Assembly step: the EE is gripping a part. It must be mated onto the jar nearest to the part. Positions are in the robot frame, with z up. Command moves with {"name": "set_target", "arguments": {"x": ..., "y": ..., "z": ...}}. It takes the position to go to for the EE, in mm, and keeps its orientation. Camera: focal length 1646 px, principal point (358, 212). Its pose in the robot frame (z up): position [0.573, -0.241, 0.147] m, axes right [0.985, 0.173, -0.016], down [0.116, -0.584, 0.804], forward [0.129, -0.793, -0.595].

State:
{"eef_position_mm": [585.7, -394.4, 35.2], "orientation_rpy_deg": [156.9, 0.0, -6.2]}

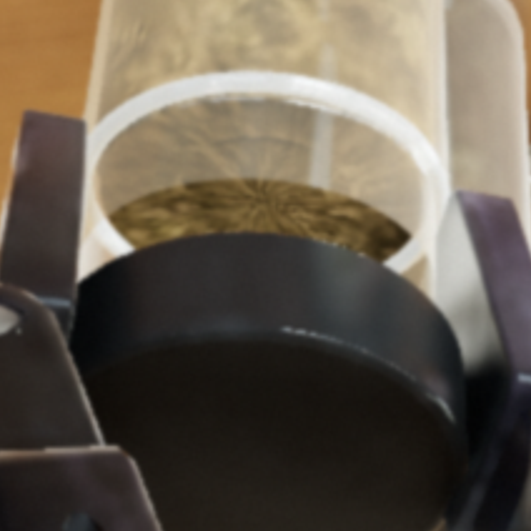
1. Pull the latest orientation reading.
[156.9, 0.0, -6.2]
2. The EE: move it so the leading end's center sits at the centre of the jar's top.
{"name": "set_target", "arguments": {"x": 585.8, "y": -396.4, "z": 11.9}}
